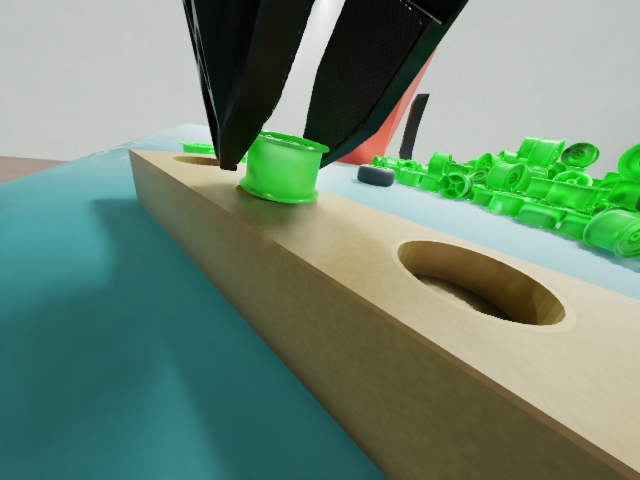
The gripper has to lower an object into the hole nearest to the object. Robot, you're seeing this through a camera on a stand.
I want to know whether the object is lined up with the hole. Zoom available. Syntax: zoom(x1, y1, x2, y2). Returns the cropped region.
zoom(190, 100, 350, 260)
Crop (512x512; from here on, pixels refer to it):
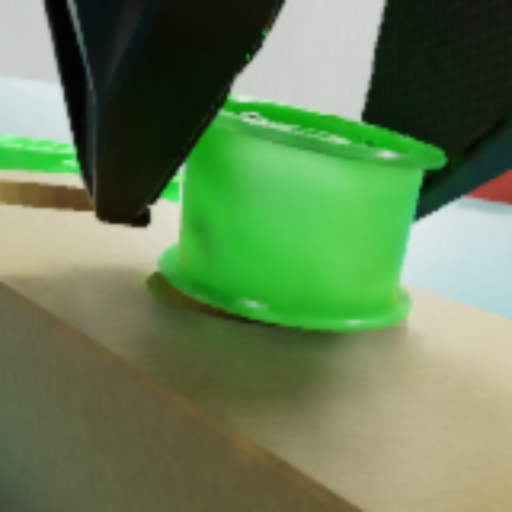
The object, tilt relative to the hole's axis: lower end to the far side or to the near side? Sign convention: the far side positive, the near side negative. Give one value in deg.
4
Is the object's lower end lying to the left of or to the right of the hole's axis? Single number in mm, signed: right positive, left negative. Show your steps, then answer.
Lower end at (289, 284), hole at (279, 292)
Gap along the axis ≈ 1.4 mm
Pushed straight in, it lands at (288, 296)
Its miss has a component of 9.4 px right
Scale that way ≈ 9.5 px/mm
Offset = 9.4 / 9.5 = 1.0 mm
=> 1.0
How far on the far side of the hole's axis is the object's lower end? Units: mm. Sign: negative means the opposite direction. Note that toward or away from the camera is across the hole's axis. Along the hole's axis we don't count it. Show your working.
Lower end at (289, 284), hole at (279, 292)
Gap along the axis ≈ 1.4 mm
Pushed straight in, it lands at (288, 296)
Its miss has a component of 3.5 px to the near side
Scale that way ≈ 2.19 px/mm
Offset = 3.5 / 2.19 = 1.6 mm
=> -1.6
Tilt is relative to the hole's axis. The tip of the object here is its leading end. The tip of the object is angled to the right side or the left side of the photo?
It is angled to the left side.
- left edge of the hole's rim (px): (147, 277)
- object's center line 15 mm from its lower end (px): (311, 133)
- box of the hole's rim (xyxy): [147, 263, 403, 329]
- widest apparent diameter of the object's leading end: 258 px
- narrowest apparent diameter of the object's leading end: 75 px
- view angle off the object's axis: 73°
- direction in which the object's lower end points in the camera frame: [-0.22, 0.86, 0.46]
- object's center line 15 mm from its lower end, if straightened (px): (301, 130)
